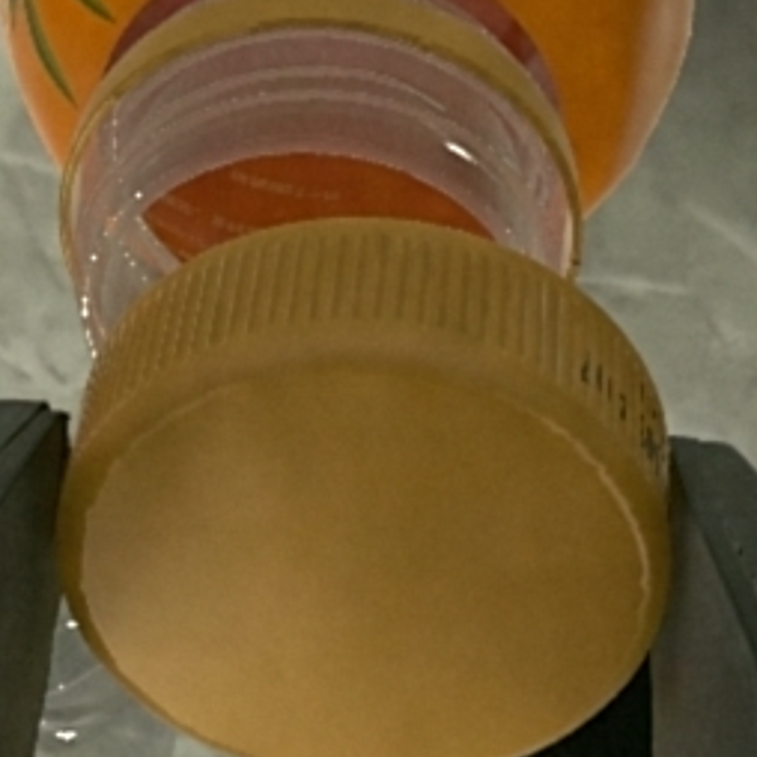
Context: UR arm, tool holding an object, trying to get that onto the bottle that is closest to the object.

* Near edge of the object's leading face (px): (395, 217)
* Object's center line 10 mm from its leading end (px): (364, 558)
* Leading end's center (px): (374, 457)
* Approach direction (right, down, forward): [-0.01, -0.64, 0.77]
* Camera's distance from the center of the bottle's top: 15.8 cm
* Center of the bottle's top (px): (314, 327)
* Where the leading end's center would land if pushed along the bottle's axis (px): (381, 329)
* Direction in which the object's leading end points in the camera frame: [0.02, -0.61, 0.79]

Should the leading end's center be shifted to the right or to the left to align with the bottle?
Left
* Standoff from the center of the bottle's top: 14 mm
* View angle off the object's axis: 41 degrees
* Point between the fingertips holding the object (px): (377, 411)
